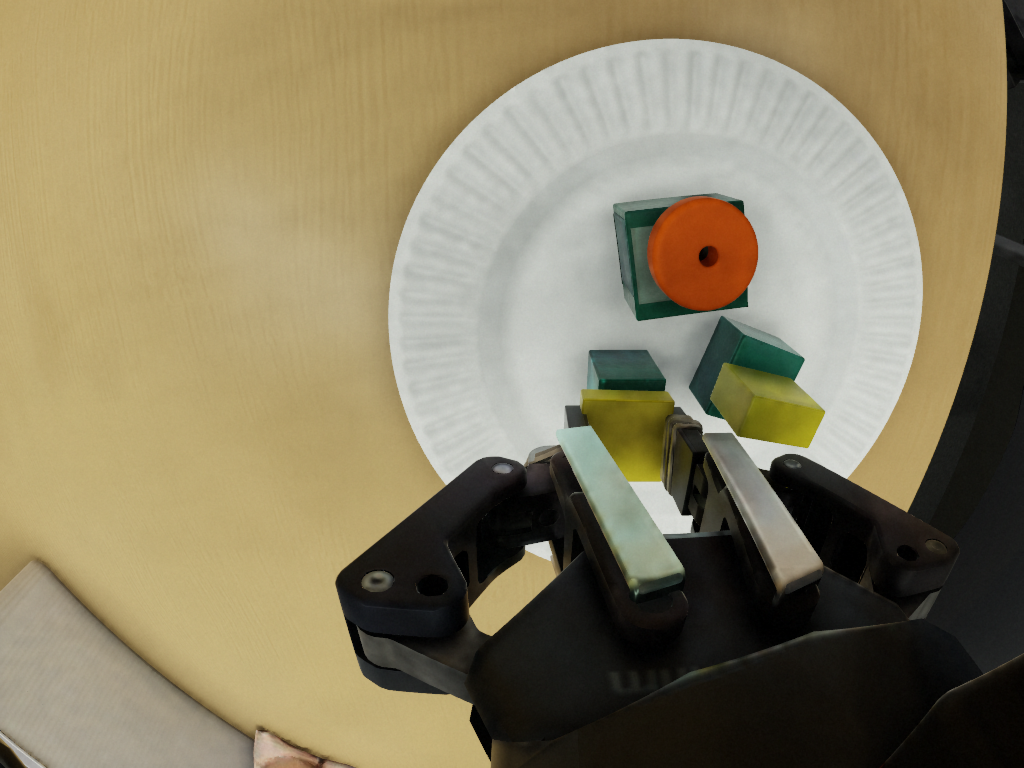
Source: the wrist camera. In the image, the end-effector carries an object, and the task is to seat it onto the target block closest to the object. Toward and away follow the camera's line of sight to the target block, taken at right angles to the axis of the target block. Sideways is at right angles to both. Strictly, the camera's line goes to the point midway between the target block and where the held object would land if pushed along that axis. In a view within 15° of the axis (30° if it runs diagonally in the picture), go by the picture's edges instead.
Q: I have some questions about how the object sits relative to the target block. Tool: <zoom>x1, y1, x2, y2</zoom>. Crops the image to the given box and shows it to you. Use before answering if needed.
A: <zoom>530, 340, 690, 500</zoom>
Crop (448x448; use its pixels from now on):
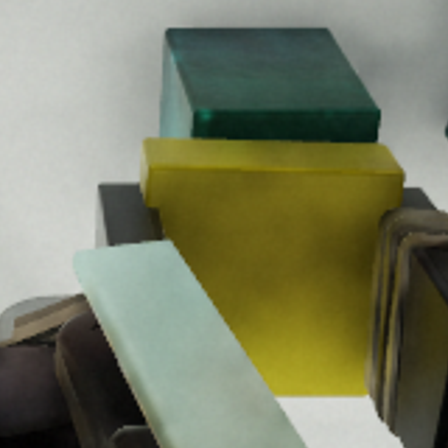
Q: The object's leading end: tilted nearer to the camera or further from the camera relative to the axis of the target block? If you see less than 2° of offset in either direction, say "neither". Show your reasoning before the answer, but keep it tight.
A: Leading end at [254, 253]
10 mm back along its center line: [267, 290]
If it were straight, that would be at [269, 296]
The difference has a component of 5.7 px nearer to the camera
At about 6.8 px/mm, that's 5.7 / 6.8 = 0.8 mm
Its tail end leans asin(0.8 / 10) = 5° that way, so its leading end points further from the camera
Answer: Further
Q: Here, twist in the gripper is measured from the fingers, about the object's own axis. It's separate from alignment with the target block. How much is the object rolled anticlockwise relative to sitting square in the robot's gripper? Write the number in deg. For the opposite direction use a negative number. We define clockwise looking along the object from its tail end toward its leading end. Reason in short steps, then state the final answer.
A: Across its leading end, its midline runs from [132, 251] to [372, 255]
Square in the fingers, that would run from [132, 253] to [372, 253]
So it's rolled about 1° clockwise
Answer: -1
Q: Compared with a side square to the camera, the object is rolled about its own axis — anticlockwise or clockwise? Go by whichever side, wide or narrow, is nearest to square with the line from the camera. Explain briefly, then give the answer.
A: Across its leading end, its midline runs from [132, 251] to [372, 255]
Square to the camera, that would run from [139, 295] to [368, 211]
So it's rolled about 24° clockwise
Answer: Clockwise
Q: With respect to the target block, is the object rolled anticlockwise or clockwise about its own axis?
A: Clockwise
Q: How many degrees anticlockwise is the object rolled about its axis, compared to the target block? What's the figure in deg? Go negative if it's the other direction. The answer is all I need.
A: -2
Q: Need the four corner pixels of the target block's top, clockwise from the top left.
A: [193, 111], [384, 109], [351, 346], [175, 352]
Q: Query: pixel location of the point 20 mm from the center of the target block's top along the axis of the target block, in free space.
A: [310, 322]
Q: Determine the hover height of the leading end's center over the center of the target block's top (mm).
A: 2.8 mm
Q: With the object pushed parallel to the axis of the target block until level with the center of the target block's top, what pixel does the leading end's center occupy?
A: [250, 242]
